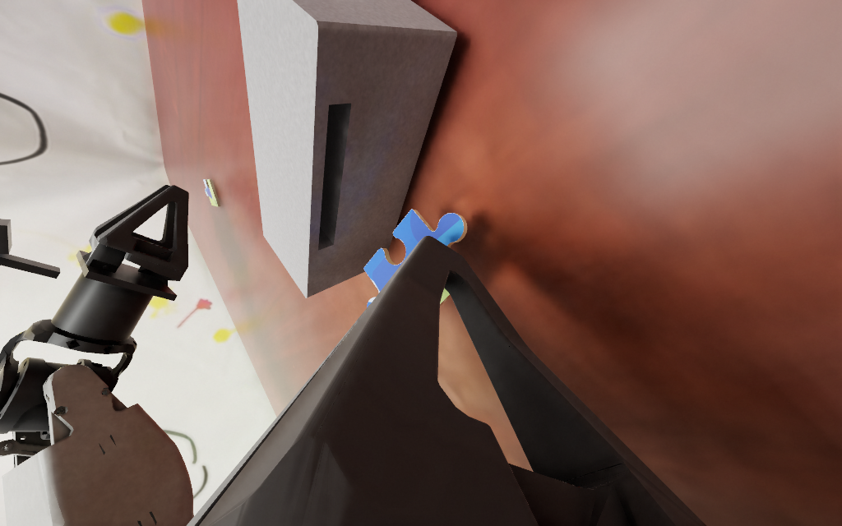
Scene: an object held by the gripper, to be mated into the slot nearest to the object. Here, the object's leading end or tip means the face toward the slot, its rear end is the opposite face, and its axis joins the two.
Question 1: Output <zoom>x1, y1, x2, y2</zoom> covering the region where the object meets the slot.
<zoom>180, 30, 440, 290</zoom>
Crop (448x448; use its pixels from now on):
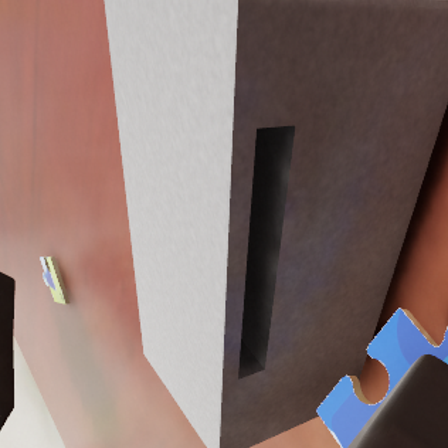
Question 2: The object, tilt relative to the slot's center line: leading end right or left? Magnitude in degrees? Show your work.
Leading end at [359, 361]
10 mm back along its center line: [387, 398]
If it were straight, that would be at [389, 396]
The difference has a component of 3.1 px left
At about 5.15 px/mm, that's 3.1 / 5.15 = 0.6 mm
Its rear end leans asin(0.6 / 10) = 3° that way, so its leading end points right
=> right, 3°
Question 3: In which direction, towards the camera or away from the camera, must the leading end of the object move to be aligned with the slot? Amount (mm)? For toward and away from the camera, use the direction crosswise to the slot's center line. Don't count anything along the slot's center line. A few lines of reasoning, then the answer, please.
Leading end at [359, 361], slot at [261, 275]
Gap along the axis ≈ 14.2 mm
Pushed straight in, it lands at [319, 315]
Its miss has a component of 67.6 px away from the camera
Scale that way ≈ 3.21 px/mm
Offset = 67.6 / 3.21 = 21.1 mm
=> towards, 21.1 mm
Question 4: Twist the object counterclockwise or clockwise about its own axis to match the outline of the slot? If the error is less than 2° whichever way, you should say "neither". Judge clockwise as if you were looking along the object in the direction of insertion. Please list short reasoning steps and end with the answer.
Across its leading end, its midline runs from [319, 410] to [403, 307]
Matched to the slot, that would run from [344, 404] to [377, 309]
So it's rolled about 27° clockwise
=> counterclockwise
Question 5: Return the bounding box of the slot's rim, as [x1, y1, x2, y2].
[238, 125, 295, 379]
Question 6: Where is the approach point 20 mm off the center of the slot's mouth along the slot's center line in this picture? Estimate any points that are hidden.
[326, 352]
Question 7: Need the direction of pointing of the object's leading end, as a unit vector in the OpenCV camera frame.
[-0.58, -0.74, 0.35]
